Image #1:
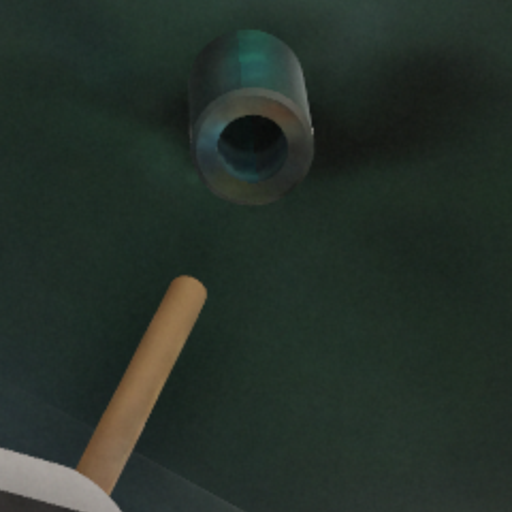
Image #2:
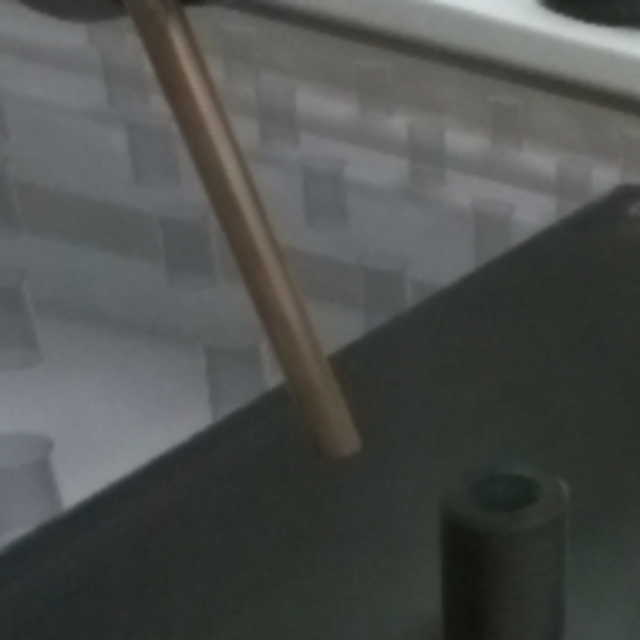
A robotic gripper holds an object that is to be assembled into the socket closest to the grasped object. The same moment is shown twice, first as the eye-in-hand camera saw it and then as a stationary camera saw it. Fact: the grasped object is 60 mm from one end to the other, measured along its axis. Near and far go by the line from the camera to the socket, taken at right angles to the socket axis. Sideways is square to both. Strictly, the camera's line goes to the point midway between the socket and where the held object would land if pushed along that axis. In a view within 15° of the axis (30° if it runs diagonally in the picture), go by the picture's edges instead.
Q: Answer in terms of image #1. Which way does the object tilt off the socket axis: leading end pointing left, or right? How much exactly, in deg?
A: Right, 18 degrees

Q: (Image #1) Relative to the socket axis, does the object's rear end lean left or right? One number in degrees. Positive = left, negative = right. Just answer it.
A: 18

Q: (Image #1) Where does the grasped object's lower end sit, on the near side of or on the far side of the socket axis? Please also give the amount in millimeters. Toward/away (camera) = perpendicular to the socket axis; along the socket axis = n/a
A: Far side, 8.8 mm

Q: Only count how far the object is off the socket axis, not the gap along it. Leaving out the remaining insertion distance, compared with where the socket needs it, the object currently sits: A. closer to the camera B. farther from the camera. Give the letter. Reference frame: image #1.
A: B

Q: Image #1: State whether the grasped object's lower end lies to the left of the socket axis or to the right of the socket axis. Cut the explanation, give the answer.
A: Left

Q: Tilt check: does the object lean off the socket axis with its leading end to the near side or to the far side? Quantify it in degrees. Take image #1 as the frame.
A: Near side, 14 degrees

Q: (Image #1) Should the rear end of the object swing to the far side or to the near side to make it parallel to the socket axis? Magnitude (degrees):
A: Near side, 14 degrees

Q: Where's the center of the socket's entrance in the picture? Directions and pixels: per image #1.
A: [252, 148]

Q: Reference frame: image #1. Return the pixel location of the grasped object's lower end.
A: [189, 289]

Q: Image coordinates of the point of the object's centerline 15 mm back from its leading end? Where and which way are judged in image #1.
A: [117, 431]

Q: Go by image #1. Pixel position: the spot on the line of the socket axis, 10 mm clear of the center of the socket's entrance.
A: [257, 201]

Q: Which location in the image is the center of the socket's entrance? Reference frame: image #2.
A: [505, 492]

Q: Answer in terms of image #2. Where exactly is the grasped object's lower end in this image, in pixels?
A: [341, 453]

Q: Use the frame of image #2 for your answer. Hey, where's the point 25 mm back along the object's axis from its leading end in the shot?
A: [175, 56]

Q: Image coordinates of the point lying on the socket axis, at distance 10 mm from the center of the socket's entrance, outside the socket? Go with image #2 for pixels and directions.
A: [504, 365]

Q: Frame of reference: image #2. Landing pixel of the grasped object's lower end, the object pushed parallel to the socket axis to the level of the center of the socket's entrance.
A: [342, 473]

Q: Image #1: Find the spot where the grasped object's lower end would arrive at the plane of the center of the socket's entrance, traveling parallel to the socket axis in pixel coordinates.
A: [189, 280]

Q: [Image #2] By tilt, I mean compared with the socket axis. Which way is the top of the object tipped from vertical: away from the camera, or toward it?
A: away

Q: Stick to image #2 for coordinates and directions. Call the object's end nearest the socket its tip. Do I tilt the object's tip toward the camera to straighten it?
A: No.
